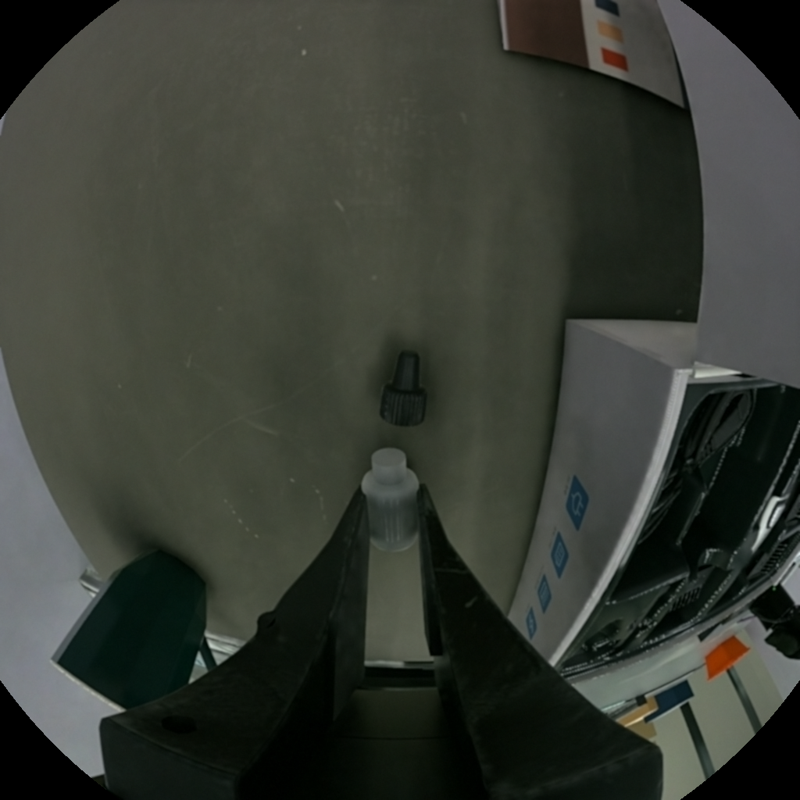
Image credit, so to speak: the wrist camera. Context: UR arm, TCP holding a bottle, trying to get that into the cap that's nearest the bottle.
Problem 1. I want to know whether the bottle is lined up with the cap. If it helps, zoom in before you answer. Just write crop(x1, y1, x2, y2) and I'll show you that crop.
crop(280, 350, 490, 560)
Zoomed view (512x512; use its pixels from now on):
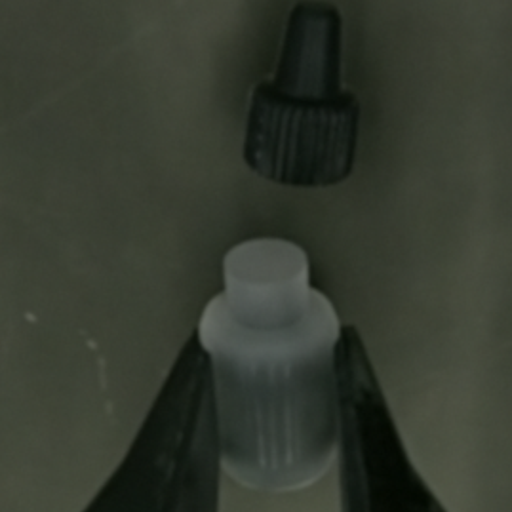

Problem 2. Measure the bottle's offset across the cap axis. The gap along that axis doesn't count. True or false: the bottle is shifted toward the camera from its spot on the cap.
True

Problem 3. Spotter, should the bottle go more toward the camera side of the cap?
No

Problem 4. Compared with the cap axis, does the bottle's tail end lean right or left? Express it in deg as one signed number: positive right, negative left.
8

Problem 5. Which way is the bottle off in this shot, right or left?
It's off to the left.

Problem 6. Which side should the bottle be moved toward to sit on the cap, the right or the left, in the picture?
right
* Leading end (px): [265, 260]
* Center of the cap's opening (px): [297, 163]
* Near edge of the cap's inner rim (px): [295, 184]
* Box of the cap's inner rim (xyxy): [253, 144, 341, 184]
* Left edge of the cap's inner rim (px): [253, 158]
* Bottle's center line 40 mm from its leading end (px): [276, 452]
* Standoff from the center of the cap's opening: 12.5 mm
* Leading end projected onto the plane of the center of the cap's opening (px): [273, 183]
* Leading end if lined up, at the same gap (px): [288, 237]
